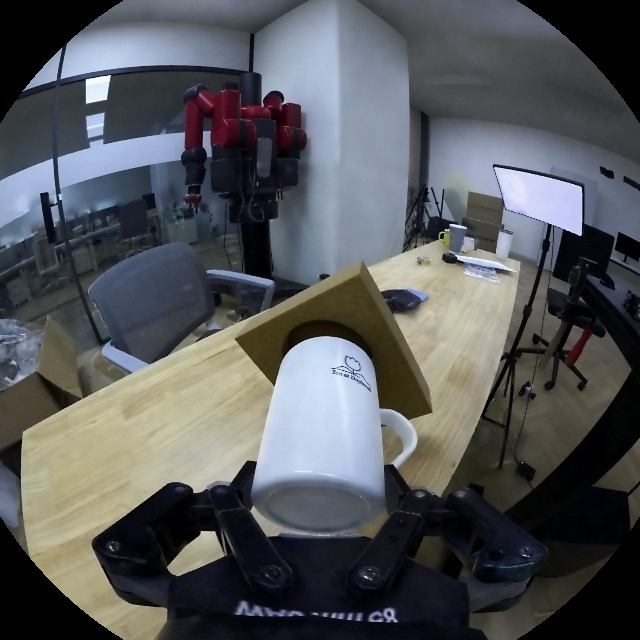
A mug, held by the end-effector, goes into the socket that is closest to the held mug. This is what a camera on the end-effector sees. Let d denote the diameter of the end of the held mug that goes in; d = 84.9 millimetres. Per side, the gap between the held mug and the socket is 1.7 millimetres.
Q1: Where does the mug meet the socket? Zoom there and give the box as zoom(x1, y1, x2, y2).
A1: zoom(130, 210, 490, 570)
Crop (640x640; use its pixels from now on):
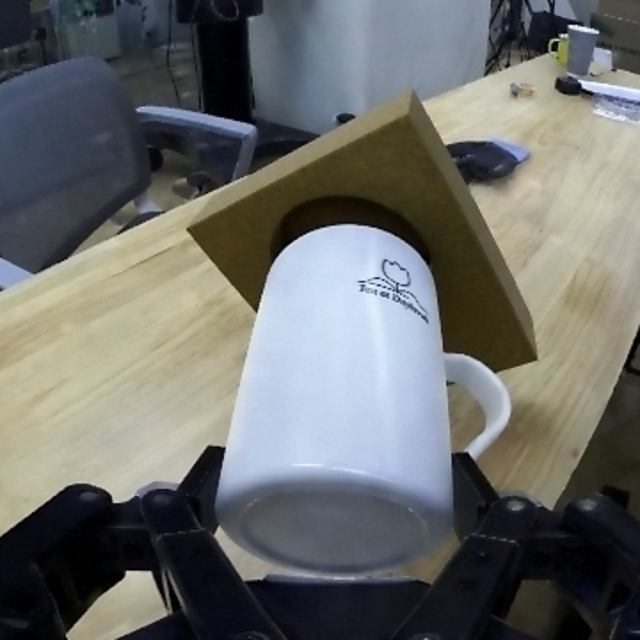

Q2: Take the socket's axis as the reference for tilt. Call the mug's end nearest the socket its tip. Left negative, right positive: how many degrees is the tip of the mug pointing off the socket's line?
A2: -6°
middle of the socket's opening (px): (348,266)

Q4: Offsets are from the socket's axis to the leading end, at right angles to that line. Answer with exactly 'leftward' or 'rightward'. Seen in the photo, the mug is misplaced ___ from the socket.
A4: rightward

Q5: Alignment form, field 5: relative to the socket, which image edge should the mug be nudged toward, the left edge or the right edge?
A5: Left edge
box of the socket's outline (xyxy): [270, 195, 431, 323]

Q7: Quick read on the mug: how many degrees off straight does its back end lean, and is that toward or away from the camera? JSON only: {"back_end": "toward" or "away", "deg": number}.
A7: {"back_end": "toward", "deg": 12}

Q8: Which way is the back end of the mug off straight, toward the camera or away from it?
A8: Toward the camera, by 12°.
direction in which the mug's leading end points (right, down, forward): [0.06, -0.34, 0.94]
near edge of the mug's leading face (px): (369,224)
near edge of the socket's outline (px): (367,198)
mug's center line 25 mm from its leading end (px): (348,331)
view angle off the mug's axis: 33°
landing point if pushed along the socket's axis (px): (358,269)
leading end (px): (350,301)
